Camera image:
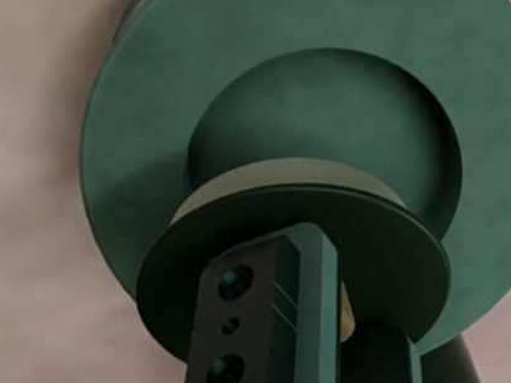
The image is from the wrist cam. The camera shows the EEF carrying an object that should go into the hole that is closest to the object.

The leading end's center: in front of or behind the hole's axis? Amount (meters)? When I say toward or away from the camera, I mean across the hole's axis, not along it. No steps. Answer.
Behind, 0.0046 m

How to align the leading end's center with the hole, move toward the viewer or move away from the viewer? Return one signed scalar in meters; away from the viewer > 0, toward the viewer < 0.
-0.0046

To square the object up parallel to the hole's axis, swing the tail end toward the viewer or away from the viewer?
Toward

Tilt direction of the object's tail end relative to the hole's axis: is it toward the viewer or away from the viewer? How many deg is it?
Away, 19°
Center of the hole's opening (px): (322, 188)
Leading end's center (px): (290, 249)
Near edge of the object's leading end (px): (277, 156)
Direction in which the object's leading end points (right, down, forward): [-0.05, -0.77, 0.64]
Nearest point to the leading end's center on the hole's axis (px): (328, 225)
